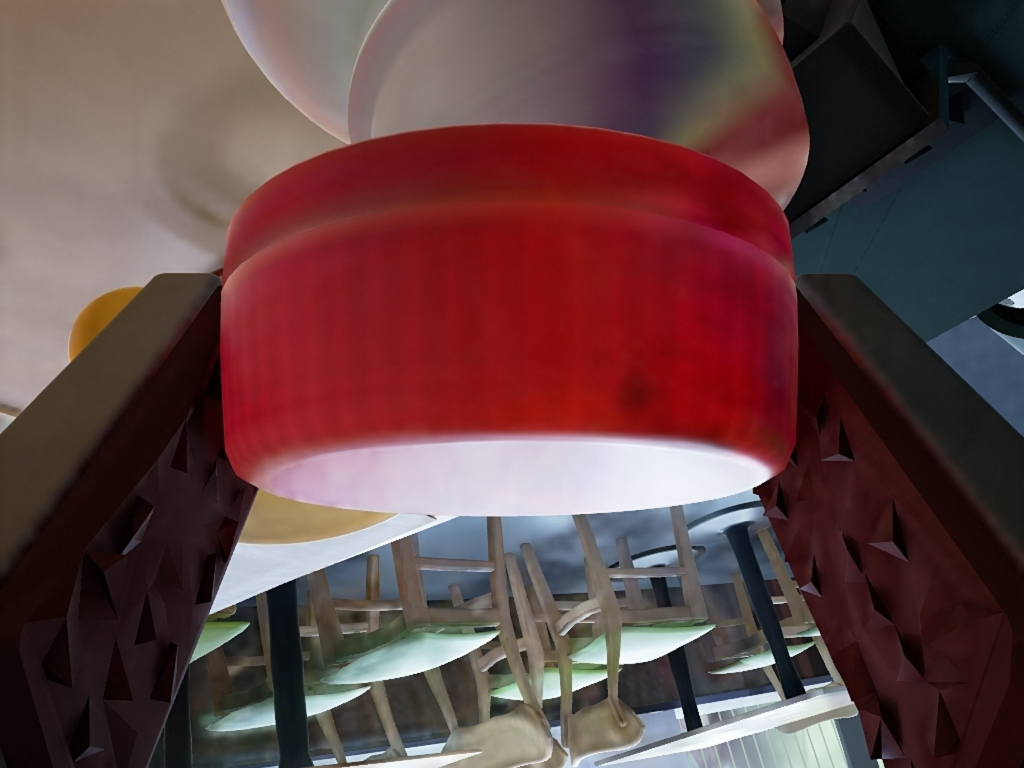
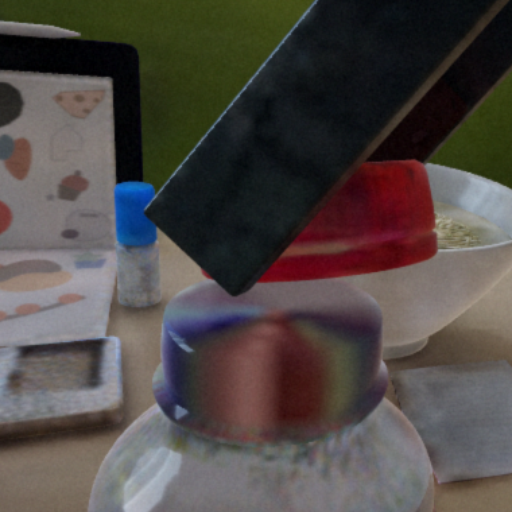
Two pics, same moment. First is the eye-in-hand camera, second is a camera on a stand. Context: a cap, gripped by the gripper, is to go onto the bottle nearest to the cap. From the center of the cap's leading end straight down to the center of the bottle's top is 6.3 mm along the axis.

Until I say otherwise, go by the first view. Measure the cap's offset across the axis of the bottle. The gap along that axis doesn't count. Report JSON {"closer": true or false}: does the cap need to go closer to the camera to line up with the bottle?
{"closer": false}
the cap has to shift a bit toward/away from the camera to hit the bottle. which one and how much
away, 6.5 mm
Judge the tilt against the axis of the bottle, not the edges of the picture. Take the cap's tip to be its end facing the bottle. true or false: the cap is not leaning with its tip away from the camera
true
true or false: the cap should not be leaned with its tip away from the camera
false
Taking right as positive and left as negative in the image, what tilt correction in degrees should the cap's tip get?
-13°
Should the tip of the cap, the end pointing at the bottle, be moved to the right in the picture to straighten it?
No
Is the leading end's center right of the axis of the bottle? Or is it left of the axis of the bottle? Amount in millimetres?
left, 8.3 mm
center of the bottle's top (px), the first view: (602,215)
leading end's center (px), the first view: (508,263)
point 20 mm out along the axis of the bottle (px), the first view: (669,425)
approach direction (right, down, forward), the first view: [-0.21, -0.87, 0.45]
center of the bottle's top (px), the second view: (277,310)
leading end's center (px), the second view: (324,261)
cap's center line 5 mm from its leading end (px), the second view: (321,234)
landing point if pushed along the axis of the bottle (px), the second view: (322,293)
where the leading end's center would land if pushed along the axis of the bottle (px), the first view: (492,198)
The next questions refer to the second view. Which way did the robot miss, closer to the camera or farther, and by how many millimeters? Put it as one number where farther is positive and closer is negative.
+7.4 mm
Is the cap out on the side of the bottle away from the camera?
Yes
